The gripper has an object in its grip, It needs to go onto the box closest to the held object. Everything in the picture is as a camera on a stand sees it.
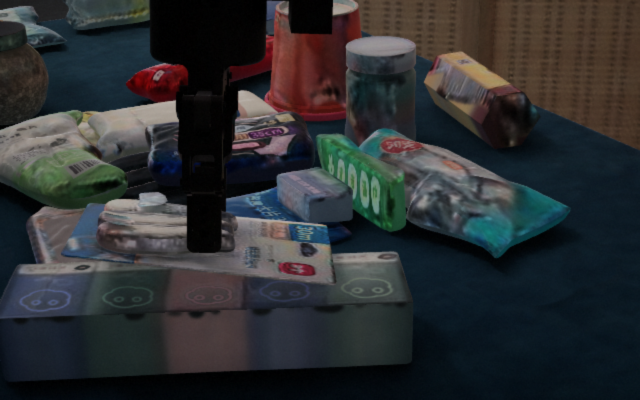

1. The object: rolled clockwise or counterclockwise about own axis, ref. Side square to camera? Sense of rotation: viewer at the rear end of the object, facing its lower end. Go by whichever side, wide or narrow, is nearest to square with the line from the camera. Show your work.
Across its lower end, its midline runs from (72, 230) to (331, 253)
Square to the camera, that would run from (72, 231) to (331, 252)
So it's rolled about 2° clockwise
Answer: Clockwise
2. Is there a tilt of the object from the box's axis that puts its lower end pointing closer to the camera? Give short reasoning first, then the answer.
If it were straight, the object would be seen about 63° from end-on
It's seen about 72° from end-on
Its rear end leans 72 - 63 = 9° farther from the camera, so its lower end points closer to the camera
Answer: Yes
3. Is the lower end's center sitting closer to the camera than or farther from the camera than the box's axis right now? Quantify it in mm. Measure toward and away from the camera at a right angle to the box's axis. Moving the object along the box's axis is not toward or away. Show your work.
Lower end at (203, 242), box at (206, 282)
Gap along the axis ≈ 28.3 mm
Pushed straight on, it lands at (205, 278)
Its miss has a component of 3.7 px farther from the camera
Scale that way ≈ 0.7 px/mm
Offset = 3.7 / 0.7 = 5.3 mm
Answer: 5.3 mm farther
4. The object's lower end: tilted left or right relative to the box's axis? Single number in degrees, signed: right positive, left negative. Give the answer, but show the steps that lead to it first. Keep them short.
Lower end at (203, 242)
10 mm back along its center line: (204, 228)
If it were straight, that would be at (202, 229)
The difference has a component of 2.2 px right
At about 1.49 px/mm, that's 2.2 / 1.49 = 1.5 mm
Its rear end leans asin(1.5 / 10) = 9° that way, so its lower end points left
Answer: -9
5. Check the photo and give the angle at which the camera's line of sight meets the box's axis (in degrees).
61
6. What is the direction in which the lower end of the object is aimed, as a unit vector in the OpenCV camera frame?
[-0.11, 0.96, 0.26]
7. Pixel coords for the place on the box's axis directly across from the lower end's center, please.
(203, 245)
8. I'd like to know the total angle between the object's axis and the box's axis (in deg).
12
